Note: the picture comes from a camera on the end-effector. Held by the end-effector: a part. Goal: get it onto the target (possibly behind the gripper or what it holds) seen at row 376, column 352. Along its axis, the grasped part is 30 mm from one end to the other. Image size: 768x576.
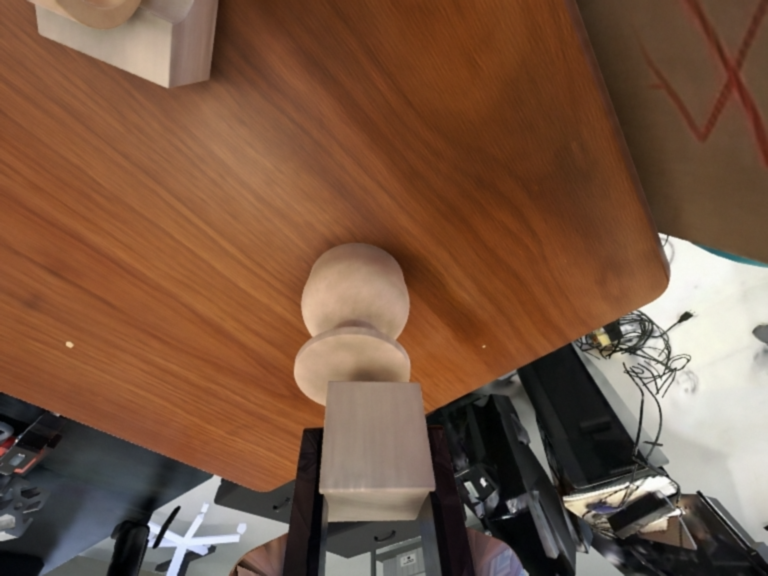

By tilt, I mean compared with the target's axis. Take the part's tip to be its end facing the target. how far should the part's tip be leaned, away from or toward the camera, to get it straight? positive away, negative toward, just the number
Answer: +7°
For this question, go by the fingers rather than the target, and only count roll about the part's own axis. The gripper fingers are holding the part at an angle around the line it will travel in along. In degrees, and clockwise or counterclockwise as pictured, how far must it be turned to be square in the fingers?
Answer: 3 degrees, counterclockwise
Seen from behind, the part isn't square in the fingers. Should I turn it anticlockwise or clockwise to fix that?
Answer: anticlockwise
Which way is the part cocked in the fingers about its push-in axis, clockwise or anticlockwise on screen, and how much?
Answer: clockwise, 3°
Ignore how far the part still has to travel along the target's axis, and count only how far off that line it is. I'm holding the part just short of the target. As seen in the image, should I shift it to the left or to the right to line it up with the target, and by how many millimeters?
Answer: To the left, 6.3 mm
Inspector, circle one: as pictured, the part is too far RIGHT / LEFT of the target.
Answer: Right
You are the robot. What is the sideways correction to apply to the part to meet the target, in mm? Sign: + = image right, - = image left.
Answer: -6.3 mm
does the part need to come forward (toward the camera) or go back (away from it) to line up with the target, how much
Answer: forward, 2.1 mm
